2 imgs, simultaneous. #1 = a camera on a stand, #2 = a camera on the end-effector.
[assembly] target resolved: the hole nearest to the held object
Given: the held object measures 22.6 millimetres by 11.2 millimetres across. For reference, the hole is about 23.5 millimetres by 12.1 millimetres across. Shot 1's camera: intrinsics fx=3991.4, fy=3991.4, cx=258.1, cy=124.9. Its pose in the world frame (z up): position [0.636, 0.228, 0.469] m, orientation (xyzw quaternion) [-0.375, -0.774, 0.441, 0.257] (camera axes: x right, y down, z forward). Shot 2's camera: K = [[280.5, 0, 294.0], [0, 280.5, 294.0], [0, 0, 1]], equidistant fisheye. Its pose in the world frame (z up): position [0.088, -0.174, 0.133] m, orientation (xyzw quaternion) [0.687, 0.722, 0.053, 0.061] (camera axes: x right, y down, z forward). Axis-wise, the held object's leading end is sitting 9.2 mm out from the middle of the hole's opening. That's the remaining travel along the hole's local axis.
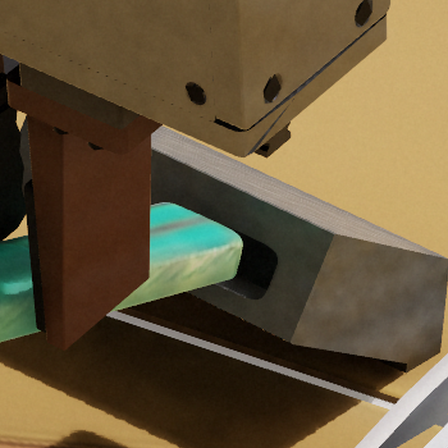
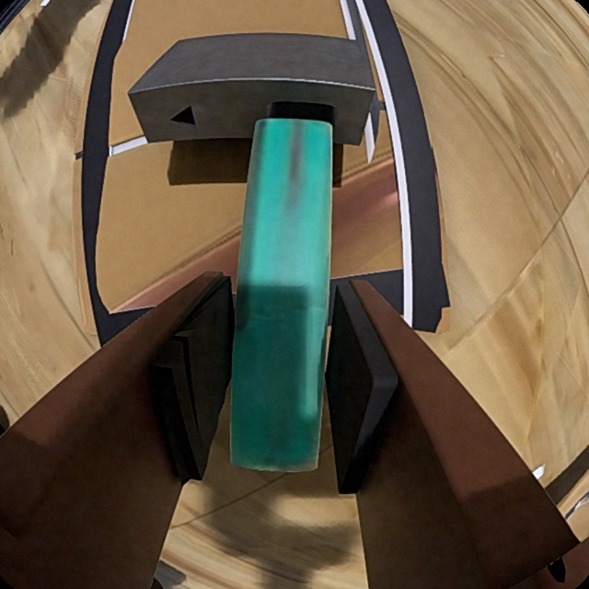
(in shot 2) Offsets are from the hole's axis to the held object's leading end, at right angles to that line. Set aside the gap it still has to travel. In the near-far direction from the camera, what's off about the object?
It's too near the camera.

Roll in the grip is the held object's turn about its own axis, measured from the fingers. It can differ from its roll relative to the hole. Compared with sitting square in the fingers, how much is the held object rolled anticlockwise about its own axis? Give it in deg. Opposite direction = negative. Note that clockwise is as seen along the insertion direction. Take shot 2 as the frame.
-1

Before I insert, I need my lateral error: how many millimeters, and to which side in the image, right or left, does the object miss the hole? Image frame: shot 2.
2.3 mm, left

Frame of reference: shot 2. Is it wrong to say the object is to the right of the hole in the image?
Yes

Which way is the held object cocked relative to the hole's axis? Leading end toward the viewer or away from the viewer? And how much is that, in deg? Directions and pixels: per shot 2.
Toward, 15°

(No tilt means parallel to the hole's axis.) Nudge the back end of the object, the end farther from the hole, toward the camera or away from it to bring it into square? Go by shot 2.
Toward the camera
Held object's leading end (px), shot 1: (200, 239)
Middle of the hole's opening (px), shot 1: (226, 258)
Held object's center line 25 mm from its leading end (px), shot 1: (130, 257)
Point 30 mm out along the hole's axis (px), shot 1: (155, 243)
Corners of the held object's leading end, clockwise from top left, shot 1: (165, 196), (248, 234), (236, 282), (154, 244)
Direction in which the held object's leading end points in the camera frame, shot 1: [0.55, -0.12, 0.82]
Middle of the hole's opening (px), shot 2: (302, 117)
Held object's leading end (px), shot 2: (294, 126)
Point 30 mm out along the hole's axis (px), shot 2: (298, 178)
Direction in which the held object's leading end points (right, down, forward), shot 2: [0.06, -0.99, 0.09]
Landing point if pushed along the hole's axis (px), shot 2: (295, 111)
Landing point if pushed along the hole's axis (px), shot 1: (222, 244)
